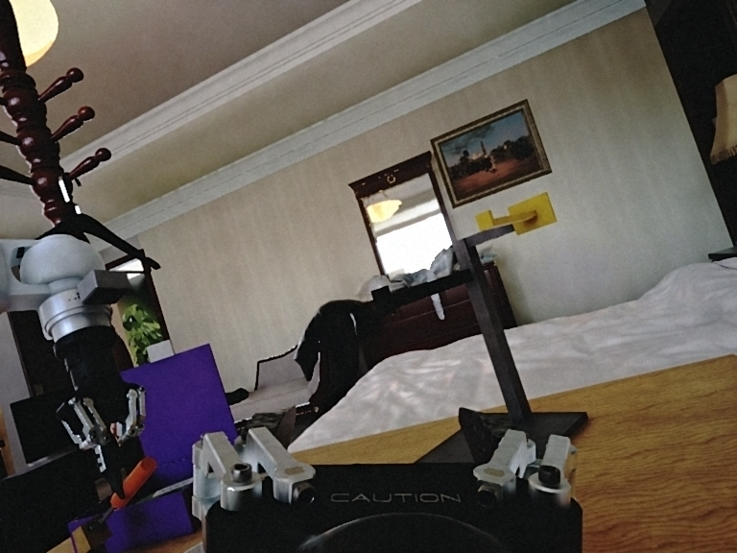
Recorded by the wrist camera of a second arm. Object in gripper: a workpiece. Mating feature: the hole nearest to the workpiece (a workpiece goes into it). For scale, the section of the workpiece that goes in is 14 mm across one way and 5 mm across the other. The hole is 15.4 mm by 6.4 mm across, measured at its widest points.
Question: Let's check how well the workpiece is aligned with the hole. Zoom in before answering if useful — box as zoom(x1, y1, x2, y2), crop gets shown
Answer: zoom(30, 453, 130, 553)
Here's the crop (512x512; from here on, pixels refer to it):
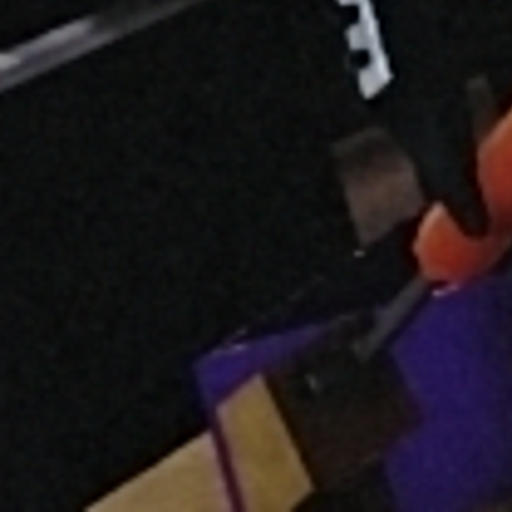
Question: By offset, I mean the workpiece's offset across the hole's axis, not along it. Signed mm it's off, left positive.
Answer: -1.7 mm
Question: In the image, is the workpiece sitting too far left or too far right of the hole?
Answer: Right
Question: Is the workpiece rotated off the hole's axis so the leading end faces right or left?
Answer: right
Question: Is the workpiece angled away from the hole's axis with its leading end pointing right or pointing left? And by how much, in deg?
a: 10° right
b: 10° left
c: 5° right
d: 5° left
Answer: c
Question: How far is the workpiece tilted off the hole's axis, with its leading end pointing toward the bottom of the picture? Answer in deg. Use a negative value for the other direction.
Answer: +7
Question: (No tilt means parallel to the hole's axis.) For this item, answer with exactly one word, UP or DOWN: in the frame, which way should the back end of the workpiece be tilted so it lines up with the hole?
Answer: DOWN
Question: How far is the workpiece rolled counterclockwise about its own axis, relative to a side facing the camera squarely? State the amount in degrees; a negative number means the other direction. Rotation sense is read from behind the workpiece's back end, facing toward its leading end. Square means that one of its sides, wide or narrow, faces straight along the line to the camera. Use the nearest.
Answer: -27
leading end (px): (339, 371)
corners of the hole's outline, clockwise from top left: (286, 374), (354, 335), (366, 360), (299, 400)
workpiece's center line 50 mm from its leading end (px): (434, 255)
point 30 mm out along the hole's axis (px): (386, 318)
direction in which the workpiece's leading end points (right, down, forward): [-0.63, 0.70, 0.34]
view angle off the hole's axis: 26°
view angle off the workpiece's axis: 31°
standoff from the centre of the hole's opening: 5.4 mm
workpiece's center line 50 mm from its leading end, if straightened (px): (440, 288)
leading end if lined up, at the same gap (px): (337, 358)
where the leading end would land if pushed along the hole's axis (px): (329, 380)
